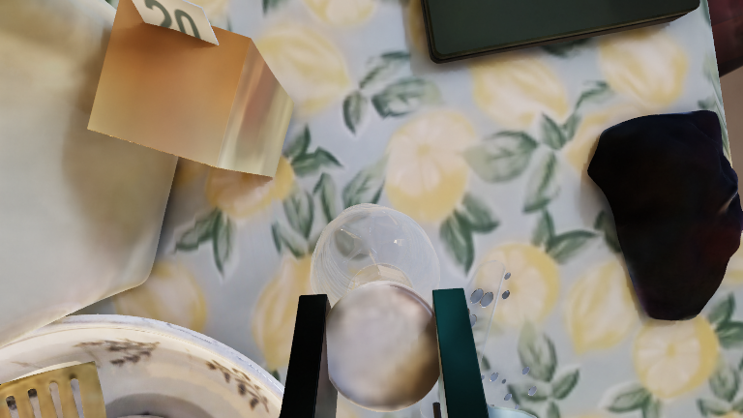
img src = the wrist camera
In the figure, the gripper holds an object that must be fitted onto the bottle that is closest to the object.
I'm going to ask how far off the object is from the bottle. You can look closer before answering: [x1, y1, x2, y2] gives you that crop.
[290, 238, 470, 418]
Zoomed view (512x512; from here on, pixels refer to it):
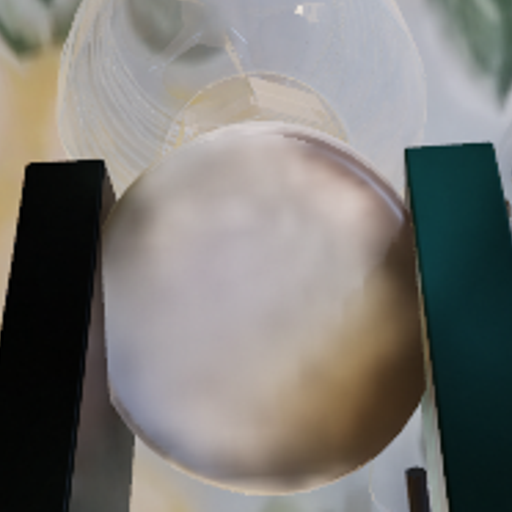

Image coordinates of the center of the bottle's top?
(264, 190)

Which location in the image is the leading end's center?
(269, 278)

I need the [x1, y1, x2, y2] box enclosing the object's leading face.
[116, 120, 427, 441]

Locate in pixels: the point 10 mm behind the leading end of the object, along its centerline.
(263, 302)

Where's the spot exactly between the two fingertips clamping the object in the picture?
(264, 219)

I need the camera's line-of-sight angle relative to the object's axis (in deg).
11.2

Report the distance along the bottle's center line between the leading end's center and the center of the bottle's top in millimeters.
29.2 mm

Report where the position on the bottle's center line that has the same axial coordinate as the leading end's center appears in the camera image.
(287, 282)

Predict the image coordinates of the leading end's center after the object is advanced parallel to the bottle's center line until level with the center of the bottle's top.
(250, 186)

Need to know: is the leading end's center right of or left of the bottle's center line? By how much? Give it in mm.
1.5 mm left

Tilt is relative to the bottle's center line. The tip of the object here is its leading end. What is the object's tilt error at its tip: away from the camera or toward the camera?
The tip is off by 11.0° away from the camera.

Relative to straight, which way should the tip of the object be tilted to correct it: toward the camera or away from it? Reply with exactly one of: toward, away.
toward

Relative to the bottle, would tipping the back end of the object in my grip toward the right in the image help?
Yes

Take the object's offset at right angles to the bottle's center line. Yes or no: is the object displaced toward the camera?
Yes

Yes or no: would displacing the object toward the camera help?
No
